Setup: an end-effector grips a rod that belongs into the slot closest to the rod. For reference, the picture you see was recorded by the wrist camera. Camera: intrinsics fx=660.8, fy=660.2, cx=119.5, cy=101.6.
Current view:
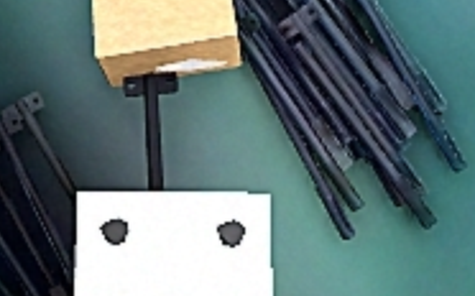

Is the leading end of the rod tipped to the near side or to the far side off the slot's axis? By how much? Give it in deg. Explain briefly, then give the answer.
If it were straight, the rod would be seen about 60° from end-on
It's seen about 59° from end-on
Its back end leans 60 - 59 = 1° to the near side, so its leading end points to the far side
Answer: 1 deg to the far side

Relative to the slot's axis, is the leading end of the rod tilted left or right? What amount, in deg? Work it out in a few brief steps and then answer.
Leading end at [149, 74]
30 mm back along its center line: [154, 156]
If it were straight, that would be at [157, 157]
The difference has a component of 3.0 px left
At about 3.19 px/mm, that's 3.0 / 3.19 = 0.9 mm
Its back end leans asin(0.9 / 30) = 2° that way, so its leading end points right
Answer: 2 deg right
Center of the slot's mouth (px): [191, 65]
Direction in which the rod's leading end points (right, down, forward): [-0.02, -0.88, 0.48]
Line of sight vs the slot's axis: 60 deg
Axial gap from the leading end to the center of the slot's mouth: 1.2 mm
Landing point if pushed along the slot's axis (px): [149, 71]
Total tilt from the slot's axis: 2 deg
